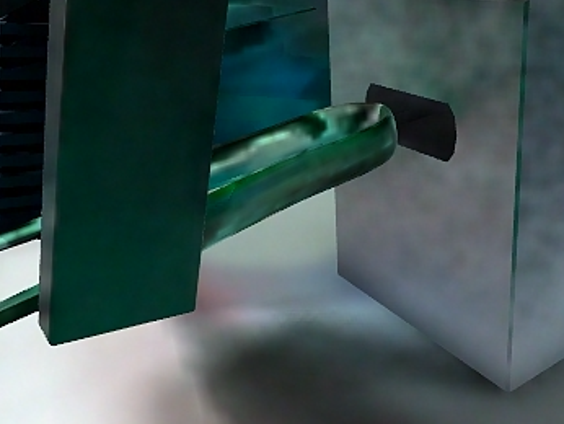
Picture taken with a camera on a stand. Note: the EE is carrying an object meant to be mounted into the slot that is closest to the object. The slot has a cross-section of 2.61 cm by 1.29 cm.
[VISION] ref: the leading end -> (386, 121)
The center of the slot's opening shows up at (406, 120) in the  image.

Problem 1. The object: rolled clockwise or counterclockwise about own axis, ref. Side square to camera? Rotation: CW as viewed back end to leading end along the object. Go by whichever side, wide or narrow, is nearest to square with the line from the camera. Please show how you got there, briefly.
Across its leading end, its midline runs from (385, 103) to (388, 140)
Square to the camera, that would run from (378, 103) to (395, 140)
So it's rolled about 30° clockwise
Answer: Clockwise

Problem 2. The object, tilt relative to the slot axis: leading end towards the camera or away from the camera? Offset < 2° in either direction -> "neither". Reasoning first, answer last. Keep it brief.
If it were straight, the object would be seen about 49° from end-on
It's seen about 52° from end-on
Its back end leans 52 - 49 = 3° away from the camera, so its leading end points towards the camera
Answer: Towards

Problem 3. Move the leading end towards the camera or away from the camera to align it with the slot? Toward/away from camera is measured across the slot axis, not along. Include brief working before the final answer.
Leading end at (386, 121), slot at (406, 120)
Gap along the axis ≈ 3.1 mm
Pushed straight in, it lands at (397, 118)
Its miss has a component of 8.4 px away from the camera
Scale that way ≈ 3.19 px/mm
Offset = 8.4 / 3.19 = 2.6 mm
Answer: Towards

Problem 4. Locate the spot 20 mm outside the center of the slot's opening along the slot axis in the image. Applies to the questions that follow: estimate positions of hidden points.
(335, 142)

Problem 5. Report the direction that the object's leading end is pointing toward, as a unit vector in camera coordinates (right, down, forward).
[0.88, -0.27, 0.39]
